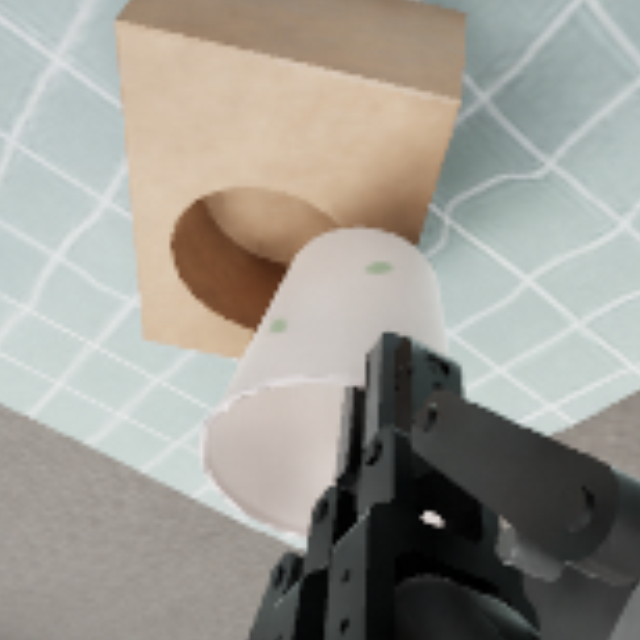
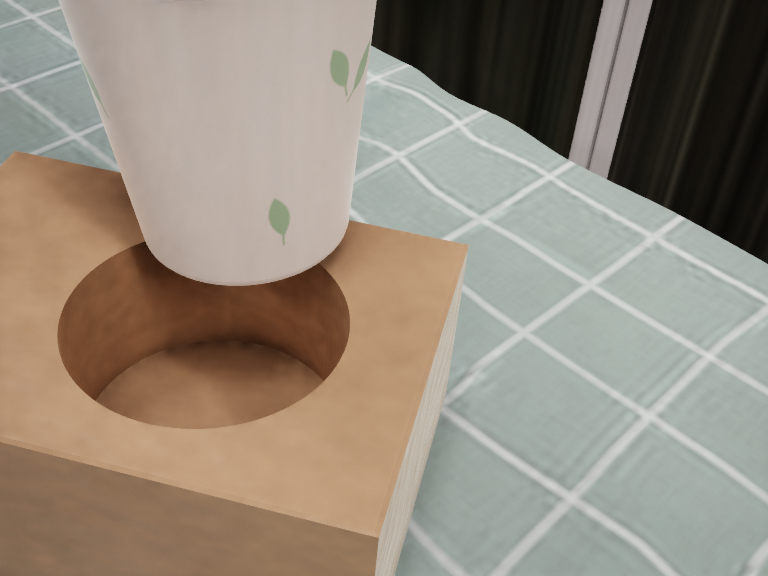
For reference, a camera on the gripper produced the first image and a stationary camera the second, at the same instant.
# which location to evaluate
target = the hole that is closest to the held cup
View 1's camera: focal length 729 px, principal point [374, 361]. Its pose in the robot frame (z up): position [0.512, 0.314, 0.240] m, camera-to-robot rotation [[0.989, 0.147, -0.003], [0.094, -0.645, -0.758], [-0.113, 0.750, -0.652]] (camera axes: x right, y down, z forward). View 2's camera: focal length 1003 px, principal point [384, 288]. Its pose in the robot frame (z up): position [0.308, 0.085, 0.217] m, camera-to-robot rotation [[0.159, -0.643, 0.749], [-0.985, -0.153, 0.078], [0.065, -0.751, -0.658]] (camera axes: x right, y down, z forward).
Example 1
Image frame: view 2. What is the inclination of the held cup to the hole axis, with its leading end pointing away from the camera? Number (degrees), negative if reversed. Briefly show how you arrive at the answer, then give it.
If it were straight, the held cup would be seen about 52° from end-on
It's seen about 54° from end-on
Its rear end leans 54 - 52 = 2° further from the camera, so its leading end points nearer to the camera
So: -2
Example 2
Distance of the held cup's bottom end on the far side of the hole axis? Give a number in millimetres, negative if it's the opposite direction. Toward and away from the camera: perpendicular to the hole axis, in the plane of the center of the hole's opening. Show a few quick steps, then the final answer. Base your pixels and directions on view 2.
View 2: leading end at [247, 226], hole at [206, 319]
View 1: leading end at [363, 287], hole at [266, 268]
Let g be the gap along the axis, d the offset away from view 2's camera, and s the offset to the right in view 2
s ≈ 10.9 mm
In view 2 it looks 22.9 mm out along the axis: 0.73 g + 0.68 d - 0.02 s = 22.9
In view 1 it looks -3.9 mm out along the axis: 0.7 g - 0.37 d + 0.61 s = -3.9
Solving: g = 1.9 mm, d = 32.0 mm
So: +32.0
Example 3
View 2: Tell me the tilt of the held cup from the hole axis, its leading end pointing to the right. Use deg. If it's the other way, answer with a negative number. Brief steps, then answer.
Leading end at [247, 226]
50 mm back along its center line: [228, 44]
If it were straight, that would be at [242, 47]
The difference has a component of 13.7 px to the left
At about 4.54 px/mm, that's 13.7 / 4.54 = 3.0 mm
Its rear end leans asin(3.0 / 50) = 3° that way, so its leading end points to the right
So: +3
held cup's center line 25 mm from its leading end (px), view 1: [355, 337]
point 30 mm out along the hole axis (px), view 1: [247, 331]
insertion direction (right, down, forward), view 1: [0.11, -0.75, 0.65]
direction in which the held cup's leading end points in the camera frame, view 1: [0.09, -0.71, 0.70]
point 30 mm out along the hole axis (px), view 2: [199, 215]
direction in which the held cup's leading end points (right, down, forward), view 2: [0.00, 0.77, 0.64]
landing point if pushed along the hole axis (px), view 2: [247, 231]
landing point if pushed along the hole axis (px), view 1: [364, 283]
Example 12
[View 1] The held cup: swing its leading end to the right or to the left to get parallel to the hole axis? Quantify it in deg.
0°
